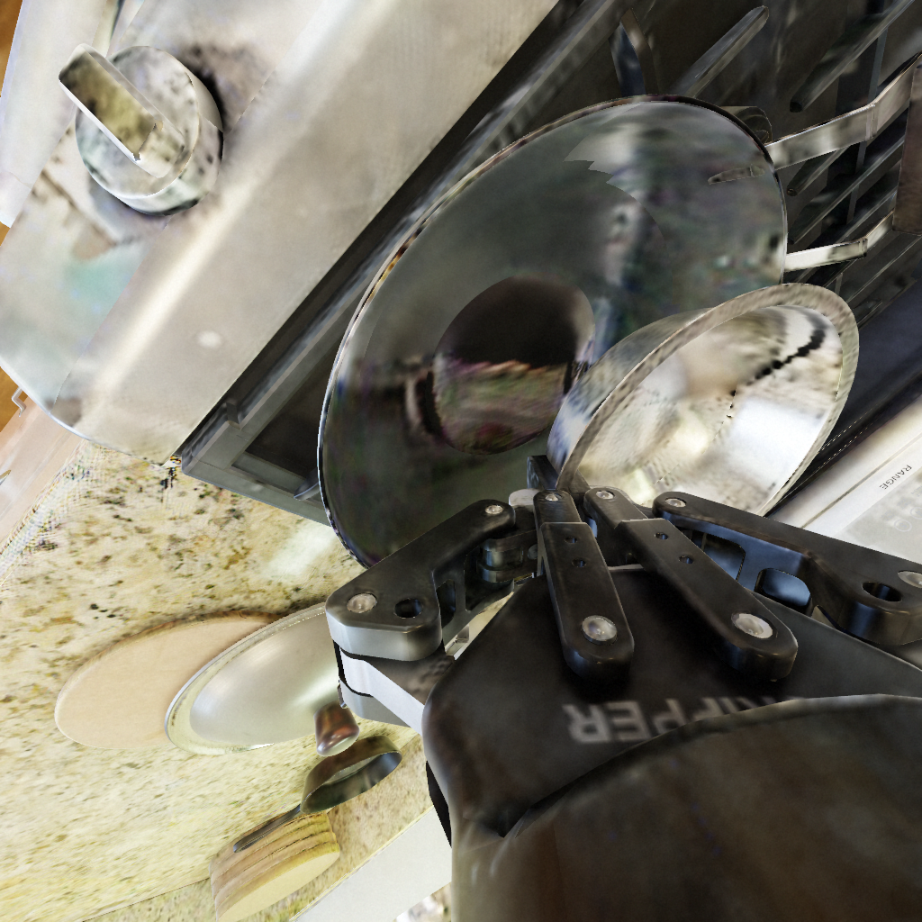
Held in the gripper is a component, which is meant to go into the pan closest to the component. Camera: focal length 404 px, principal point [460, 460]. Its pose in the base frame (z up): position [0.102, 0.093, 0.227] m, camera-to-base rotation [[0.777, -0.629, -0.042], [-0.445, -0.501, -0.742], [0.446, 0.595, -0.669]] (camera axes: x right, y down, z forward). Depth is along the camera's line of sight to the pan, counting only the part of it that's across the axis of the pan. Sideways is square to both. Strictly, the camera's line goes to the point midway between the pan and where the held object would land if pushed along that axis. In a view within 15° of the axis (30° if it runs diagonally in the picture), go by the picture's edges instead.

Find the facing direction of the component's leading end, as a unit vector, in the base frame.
[0.05, -0.14, -0.99]

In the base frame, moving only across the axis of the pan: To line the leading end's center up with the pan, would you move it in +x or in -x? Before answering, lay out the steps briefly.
Move down in the image ≈ 20.0 mm, along [-0.95, -0.31, 0.00]
Move away from the camera ≈ 4.3 mm, along [0.31, -0.95, 0.00]
x: 20.0 × -0.95 + 4.3 × 0.31 = -17.7 mm
Answer: -x

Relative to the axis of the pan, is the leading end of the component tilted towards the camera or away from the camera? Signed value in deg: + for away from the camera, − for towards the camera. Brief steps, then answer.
Leading end at [622, 414]
30 mm back along its center line: [668, 447]
If it were straight, that would be at [671, 450]
The difference has a component of 4.5 px towards the camera
At about 1.0 px/mm, that's 4.5 / 1.0 = 4.5 mm
Its rear end leans asin(4.5 / 30) = 9° that way, so its leading end points away from the camera
Answer: 9

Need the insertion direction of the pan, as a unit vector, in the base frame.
[0.00, 0.00, -1.00]

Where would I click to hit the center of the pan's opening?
[574, 429]

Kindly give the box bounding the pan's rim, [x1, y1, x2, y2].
[323, 107, 773, 591]

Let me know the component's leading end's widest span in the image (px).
155 px

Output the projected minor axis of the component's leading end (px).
96 px

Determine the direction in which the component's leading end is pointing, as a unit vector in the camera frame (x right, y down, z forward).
[-0.34, -0.55, 0.77]

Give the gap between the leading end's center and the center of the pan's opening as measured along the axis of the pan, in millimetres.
18.4 mm

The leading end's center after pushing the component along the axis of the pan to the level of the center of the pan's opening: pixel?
[596, 396]
